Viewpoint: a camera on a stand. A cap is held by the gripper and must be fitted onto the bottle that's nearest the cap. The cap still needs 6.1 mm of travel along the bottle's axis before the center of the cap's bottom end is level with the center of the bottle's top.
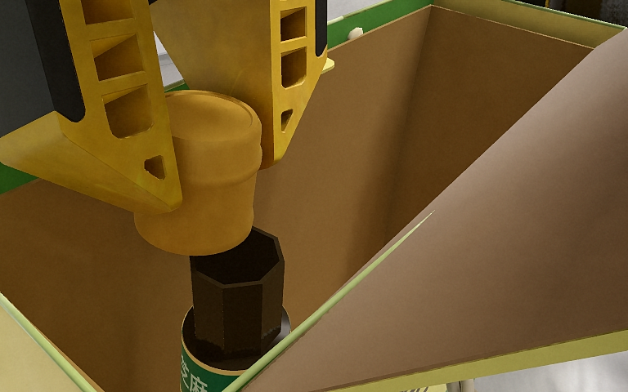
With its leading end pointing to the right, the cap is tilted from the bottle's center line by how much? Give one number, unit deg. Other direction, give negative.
-6

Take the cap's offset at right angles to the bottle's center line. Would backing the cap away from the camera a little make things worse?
Yes

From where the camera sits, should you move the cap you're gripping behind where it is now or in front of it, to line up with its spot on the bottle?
In front

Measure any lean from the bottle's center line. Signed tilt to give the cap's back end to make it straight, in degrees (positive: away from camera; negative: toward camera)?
-2°

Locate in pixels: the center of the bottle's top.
x=236, y=254

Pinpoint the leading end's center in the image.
x=194, y=218

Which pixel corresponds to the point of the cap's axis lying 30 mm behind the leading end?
x=200, y=127

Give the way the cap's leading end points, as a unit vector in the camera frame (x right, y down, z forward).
[-0.16, 0.83, 0.54]

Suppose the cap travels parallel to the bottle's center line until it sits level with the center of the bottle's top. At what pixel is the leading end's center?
x=195, y=234
